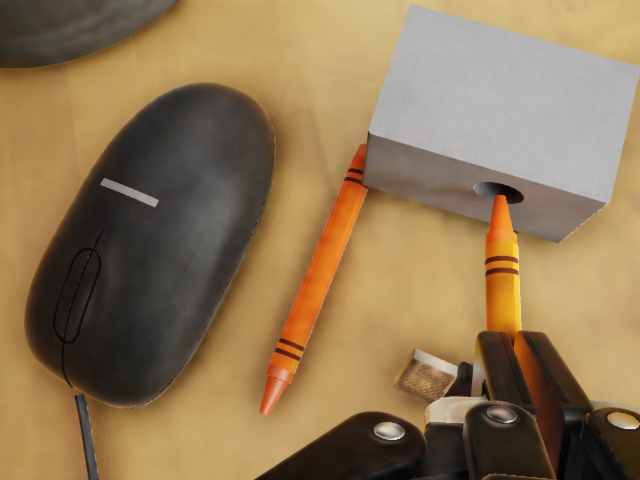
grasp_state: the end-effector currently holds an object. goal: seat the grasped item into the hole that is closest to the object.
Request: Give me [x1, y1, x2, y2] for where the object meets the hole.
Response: [400, 150, 560, 310]
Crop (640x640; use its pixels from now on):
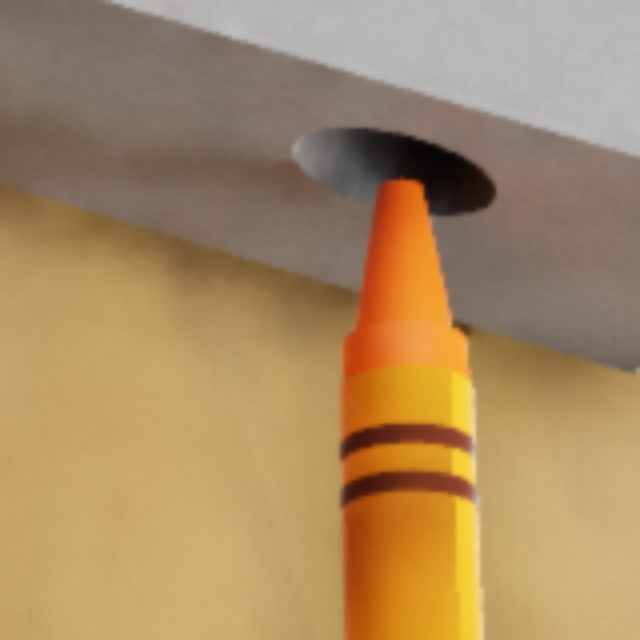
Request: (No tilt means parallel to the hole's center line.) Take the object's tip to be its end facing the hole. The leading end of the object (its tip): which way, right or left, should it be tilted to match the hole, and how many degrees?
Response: Right, 15°
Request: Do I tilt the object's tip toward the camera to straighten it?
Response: Yes.
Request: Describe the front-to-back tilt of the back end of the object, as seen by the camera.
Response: Leaning toward the camera
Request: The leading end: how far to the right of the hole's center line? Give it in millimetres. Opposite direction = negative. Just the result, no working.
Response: 1
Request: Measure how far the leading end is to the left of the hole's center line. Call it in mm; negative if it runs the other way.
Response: -1
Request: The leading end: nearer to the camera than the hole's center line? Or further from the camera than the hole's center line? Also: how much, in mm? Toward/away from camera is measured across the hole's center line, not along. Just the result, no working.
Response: 1 mm further
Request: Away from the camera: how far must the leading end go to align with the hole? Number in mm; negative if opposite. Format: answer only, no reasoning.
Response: -1
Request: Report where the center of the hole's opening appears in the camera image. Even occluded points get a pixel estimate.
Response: (393, 172)
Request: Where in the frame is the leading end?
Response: (399, 183)
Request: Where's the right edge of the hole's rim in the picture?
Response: (496, 197)
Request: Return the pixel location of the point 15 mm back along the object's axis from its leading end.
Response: (405, 404)
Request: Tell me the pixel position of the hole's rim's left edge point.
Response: (292, 148)
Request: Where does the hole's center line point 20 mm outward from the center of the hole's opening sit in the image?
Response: (312, 468)
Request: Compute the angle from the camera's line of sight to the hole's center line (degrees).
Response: 68
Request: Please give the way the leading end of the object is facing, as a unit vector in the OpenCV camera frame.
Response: [0.07, -0.93, 0.37]
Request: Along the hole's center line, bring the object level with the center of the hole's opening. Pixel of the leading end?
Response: (399, 182)
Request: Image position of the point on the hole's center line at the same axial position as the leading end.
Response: (393, 172)
